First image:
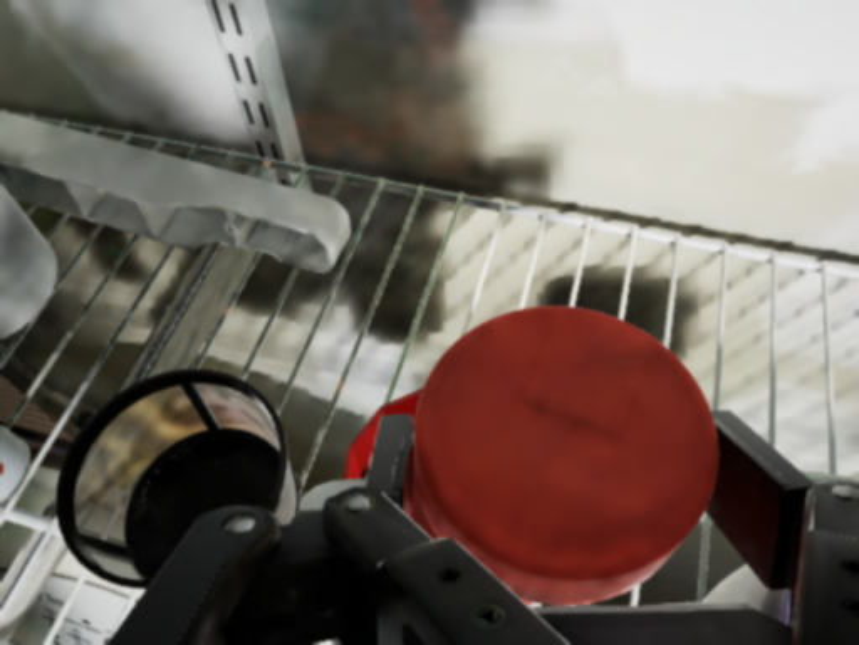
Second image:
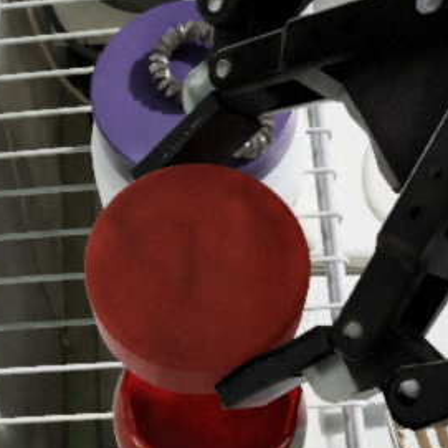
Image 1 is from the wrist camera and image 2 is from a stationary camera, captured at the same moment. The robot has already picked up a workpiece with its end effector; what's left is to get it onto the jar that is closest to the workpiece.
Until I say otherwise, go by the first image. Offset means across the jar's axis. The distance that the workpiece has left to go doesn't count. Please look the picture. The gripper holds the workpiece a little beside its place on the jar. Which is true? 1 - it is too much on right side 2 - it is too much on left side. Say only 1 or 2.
1
